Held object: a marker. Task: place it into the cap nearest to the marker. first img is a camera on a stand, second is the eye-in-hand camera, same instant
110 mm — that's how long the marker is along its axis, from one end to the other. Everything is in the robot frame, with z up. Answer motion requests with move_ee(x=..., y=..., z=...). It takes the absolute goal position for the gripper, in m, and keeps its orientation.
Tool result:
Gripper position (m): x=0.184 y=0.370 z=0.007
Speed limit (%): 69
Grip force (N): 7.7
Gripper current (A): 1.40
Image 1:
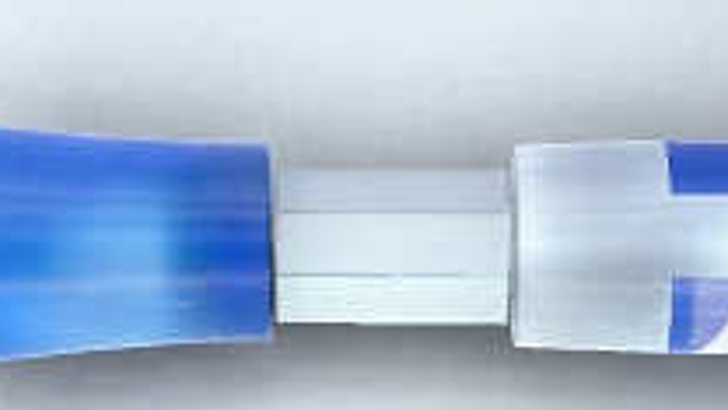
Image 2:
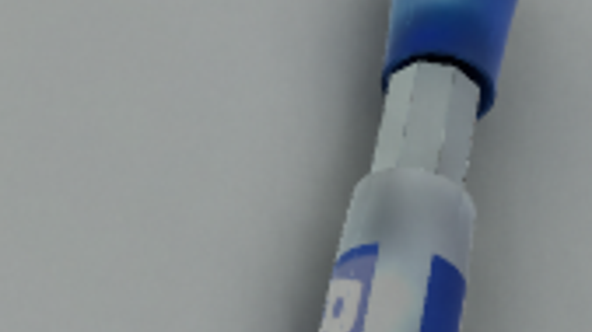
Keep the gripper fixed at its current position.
move_ee(x=0.184, y=0.370, z=0.007)
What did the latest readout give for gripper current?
1.40 A
